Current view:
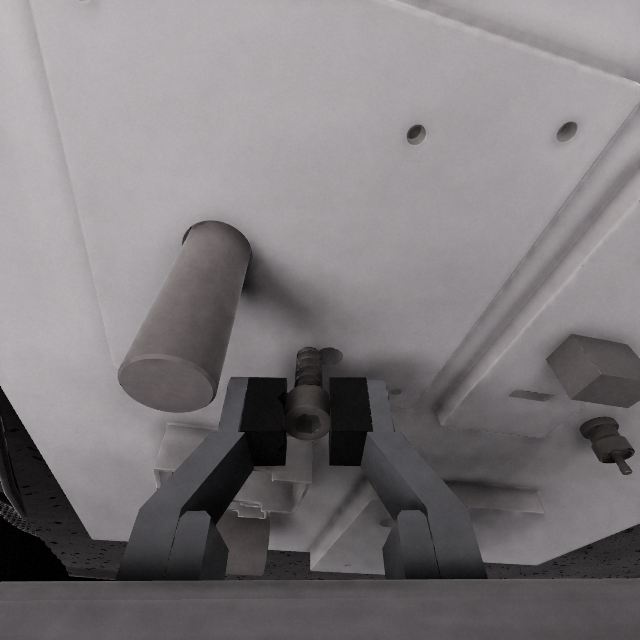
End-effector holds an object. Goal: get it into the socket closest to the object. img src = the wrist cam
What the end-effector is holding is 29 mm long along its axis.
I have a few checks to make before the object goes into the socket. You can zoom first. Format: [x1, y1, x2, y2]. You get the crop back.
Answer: [230, 320, 380, 470]
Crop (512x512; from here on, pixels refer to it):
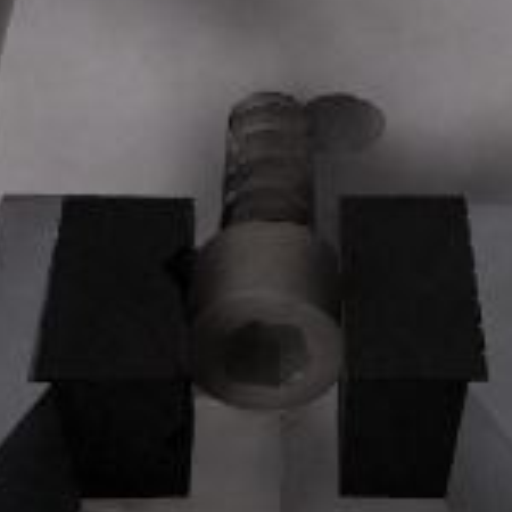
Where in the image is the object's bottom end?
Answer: (271, 124)
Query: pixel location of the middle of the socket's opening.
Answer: (339, 126)
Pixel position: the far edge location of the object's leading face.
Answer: (272, 158)
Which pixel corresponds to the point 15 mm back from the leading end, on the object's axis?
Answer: (267, 232)
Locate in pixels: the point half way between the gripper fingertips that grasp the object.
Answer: (267, 226)
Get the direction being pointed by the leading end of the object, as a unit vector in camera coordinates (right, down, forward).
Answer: [-0.01, -0.52, 0.86]
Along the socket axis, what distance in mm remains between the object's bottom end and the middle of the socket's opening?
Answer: 2 mm
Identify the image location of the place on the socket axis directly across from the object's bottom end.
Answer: (339, 139)
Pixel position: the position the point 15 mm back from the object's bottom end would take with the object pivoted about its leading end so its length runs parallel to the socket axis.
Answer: (269, 257)
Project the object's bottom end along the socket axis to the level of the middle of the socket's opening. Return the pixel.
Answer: (271, 111)
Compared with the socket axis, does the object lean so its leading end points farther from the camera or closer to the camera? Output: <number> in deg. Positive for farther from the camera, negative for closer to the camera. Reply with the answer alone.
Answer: +12
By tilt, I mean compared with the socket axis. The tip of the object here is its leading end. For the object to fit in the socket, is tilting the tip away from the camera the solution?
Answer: No
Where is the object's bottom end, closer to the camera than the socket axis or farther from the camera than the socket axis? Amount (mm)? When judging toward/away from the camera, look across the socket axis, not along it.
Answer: 2 mm closer
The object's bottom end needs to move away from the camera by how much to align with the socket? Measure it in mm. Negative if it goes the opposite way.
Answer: +2
